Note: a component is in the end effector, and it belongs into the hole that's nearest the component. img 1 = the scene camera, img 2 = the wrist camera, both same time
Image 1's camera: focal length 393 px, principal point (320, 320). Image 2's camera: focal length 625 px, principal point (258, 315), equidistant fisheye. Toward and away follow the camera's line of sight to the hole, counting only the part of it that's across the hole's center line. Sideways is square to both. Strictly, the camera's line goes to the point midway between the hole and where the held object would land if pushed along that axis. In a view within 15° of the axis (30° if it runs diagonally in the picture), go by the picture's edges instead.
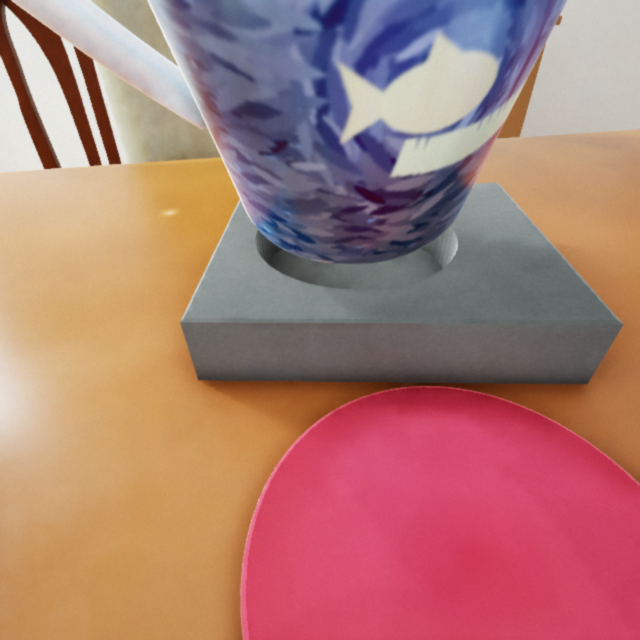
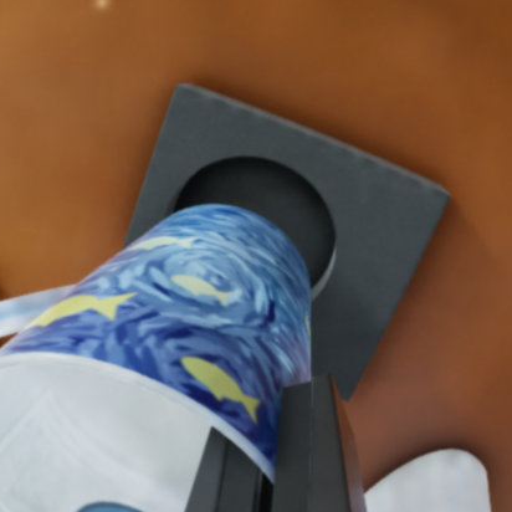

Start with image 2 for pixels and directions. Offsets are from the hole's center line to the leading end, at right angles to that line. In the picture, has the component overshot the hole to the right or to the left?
It has overshot to the left.
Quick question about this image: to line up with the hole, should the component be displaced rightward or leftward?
It should be displaced rightward.
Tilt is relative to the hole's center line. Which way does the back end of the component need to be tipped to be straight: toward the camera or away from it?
The back end needs to be tipped toward the camera.
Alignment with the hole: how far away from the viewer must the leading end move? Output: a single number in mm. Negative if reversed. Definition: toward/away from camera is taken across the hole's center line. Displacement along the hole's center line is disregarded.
-10.3
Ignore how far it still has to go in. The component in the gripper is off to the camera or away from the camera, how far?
Away from the camera, 10.3 mm.
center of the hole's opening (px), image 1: (354, 233)
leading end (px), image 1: (351, 192)
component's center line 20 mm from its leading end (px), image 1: (352, 128)
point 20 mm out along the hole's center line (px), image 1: (357, 176)
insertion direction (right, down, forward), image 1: [0.02, 0.78, 0.63]
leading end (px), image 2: (226, 279)
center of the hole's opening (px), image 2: (247, 244)
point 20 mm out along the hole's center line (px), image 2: (239, 258)
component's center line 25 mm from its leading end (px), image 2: (206, 317)
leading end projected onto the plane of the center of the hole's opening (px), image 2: (233, 264)
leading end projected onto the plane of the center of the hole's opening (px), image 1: (349, 247)
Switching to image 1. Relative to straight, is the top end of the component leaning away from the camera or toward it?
It leans 14.5 degrees toward the camera.
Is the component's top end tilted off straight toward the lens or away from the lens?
Toward the lens, 14.5 degrees.
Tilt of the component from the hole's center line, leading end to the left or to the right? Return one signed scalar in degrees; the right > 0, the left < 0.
0.8
